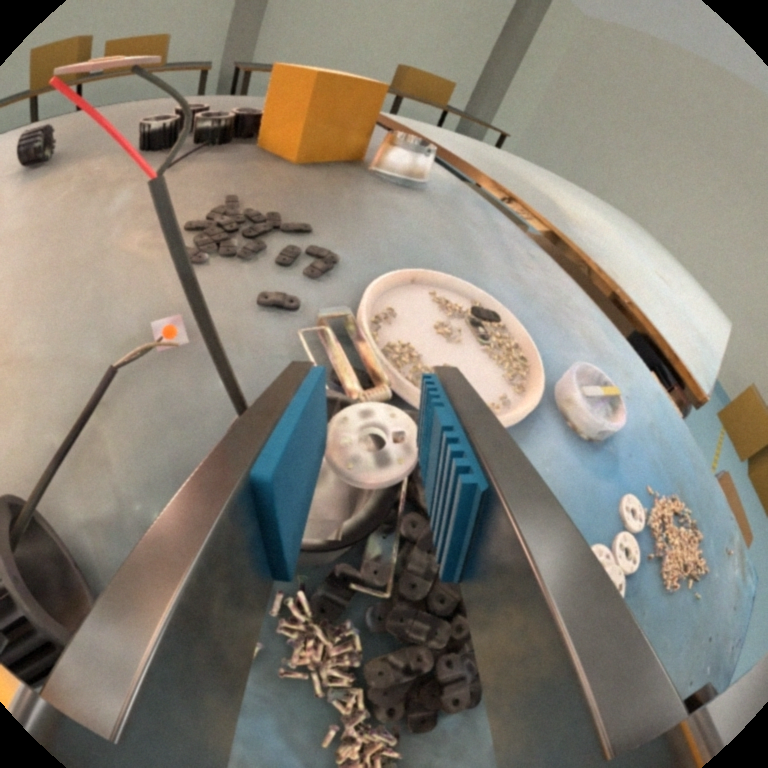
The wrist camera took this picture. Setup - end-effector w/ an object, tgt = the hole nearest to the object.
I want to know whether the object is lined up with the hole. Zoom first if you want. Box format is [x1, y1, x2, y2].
[190, 230, 590, 630]
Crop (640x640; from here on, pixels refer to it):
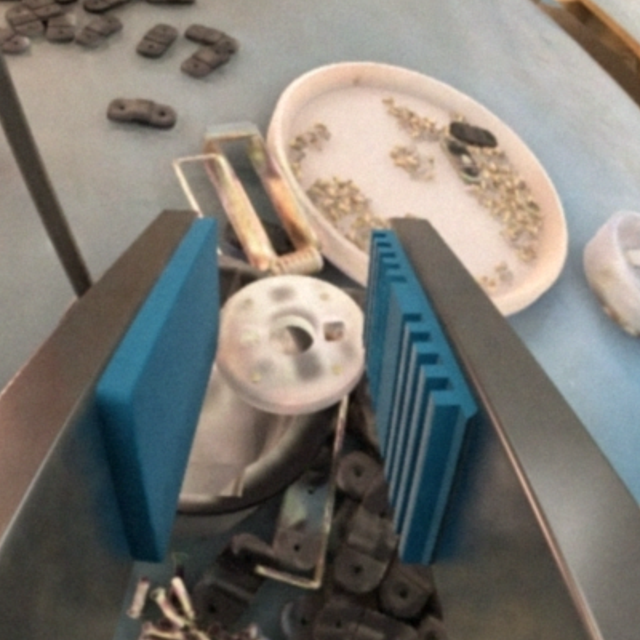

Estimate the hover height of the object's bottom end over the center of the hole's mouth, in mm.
8.2 mm

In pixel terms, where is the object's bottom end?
x=291, y=344

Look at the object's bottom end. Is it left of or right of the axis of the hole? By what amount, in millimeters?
right, 12.6 mm

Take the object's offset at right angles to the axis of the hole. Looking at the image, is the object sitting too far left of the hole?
No

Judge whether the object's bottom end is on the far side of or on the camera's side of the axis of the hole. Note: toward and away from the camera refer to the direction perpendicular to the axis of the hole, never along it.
far side

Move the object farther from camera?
No

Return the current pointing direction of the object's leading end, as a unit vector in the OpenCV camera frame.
[-0.04, 0.68, 0.74]

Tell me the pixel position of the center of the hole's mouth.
x=196, y=368

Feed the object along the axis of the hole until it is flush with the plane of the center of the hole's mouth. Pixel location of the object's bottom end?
x=278, y=364
